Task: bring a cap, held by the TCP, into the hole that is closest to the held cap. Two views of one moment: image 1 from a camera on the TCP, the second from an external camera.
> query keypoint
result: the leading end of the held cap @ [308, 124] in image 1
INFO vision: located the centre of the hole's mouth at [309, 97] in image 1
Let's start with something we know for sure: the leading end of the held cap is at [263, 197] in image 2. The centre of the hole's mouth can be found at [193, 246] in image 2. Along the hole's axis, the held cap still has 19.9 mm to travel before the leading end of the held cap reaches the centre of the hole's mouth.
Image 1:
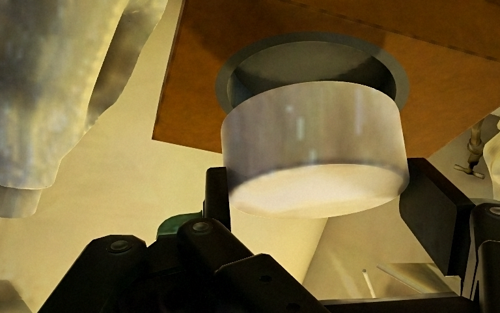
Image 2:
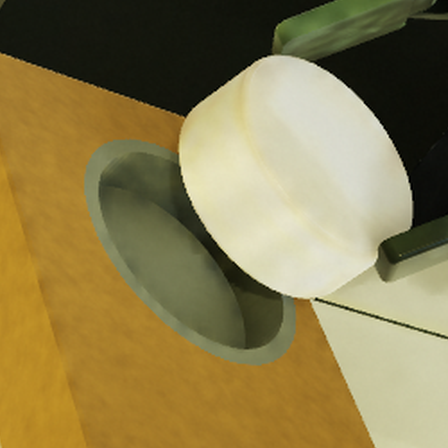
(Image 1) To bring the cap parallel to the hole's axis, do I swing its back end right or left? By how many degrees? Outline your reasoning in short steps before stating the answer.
Leading end at [308, 124]
20 mm back along its center line: [314, 177]
If it were straight, that would be at [306, 175]
The difference has a component of 7.3 px right
At about 3.0 px/mm, that's 7.3 / 3.0 = 2.4 mm
Its back end leans asin(2.4 / 20) = 7° that way, so its leading end points left
Final answer: 7° left

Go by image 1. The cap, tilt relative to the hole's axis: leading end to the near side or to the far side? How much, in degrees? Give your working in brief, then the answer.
If it were straight, the cap would be seen about 58° from end-on
It's seen about 65° from end-on
Its back end leans 65 - 58 = 7° to the far side, so its leading end points to the near side
Final answer: 7° to the near side

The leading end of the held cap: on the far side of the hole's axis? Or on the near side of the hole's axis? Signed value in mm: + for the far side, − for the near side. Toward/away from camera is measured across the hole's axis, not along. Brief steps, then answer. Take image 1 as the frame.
Image 1: leading end at [308, 124], hole at [309, 97]
Image 2: leading end at [263, 197], hole at [193, 246]
Let g be the gap along the axis, d the offset away from image 1's camera, and s the offset to the right in image 1
s ≈ -0.4 mm
In image 1 it looks 9.6 mm out along the axis: 0.82 g + 0.57 d = 9.6
In image 2 it looks 23.0 mm out along the axis: 0.87 g - 0.48 d - 0.13 s = 23.0
Solving: g = 19.9 mm, d = -11.8 mm
Final answer: -11.8

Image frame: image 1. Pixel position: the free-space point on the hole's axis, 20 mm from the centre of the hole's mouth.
[308, 141]

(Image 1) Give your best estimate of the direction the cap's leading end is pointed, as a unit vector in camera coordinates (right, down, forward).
[-0.06, -0.92, 0.38]

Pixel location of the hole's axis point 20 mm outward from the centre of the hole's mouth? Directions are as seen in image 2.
[241, 202]

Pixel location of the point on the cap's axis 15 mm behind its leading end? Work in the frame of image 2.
[301, 170]

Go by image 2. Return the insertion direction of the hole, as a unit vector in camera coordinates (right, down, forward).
[-0.59, 0.63, 0.51]

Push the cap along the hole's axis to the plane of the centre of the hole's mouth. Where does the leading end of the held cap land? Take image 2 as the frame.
[215, 240]

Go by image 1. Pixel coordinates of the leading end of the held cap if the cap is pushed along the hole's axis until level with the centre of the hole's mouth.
[309, 78]

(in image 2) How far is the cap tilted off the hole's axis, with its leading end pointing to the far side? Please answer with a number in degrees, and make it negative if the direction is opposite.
8
